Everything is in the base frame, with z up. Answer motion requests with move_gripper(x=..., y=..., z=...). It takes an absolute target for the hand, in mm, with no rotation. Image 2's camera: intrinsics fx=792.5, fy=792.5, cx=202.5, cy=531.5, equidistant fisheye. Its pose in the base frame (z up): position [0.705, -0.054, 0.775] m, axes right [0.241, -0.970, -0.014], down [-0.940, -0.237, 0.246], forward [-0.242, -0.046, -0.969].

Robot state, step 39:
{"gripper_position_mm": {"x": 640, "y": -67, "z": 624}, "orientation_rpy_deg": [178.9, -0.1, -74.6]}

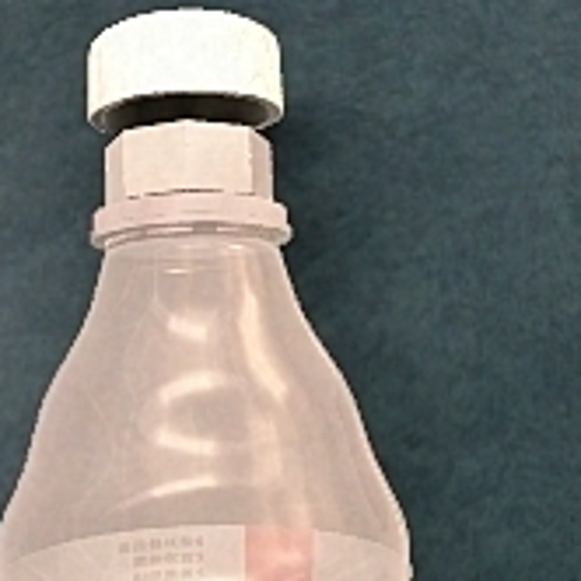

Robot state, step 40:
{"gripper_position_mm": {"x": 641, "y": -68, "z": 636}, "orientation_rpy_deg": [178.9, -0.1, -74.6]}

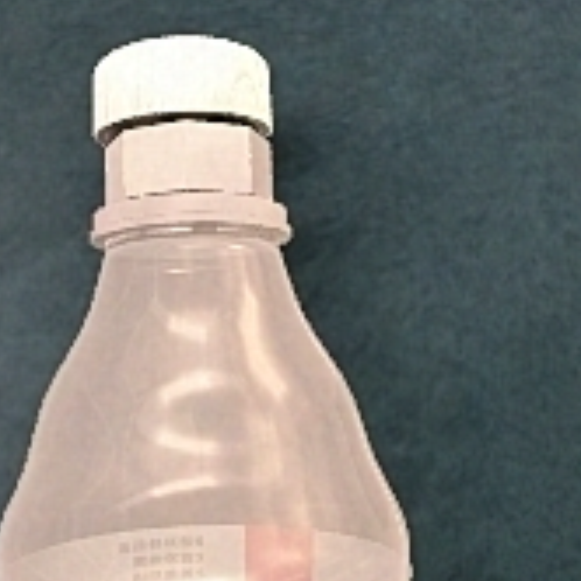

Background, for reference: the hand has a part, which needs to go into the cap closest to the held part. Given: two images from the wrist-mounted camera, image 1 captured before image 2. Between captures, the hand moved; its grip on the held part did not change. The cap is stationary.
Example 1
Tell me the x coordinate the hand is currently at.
641 mm

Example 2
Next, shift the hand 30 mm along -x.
move_gripper(x=611, y=-68, z=636)
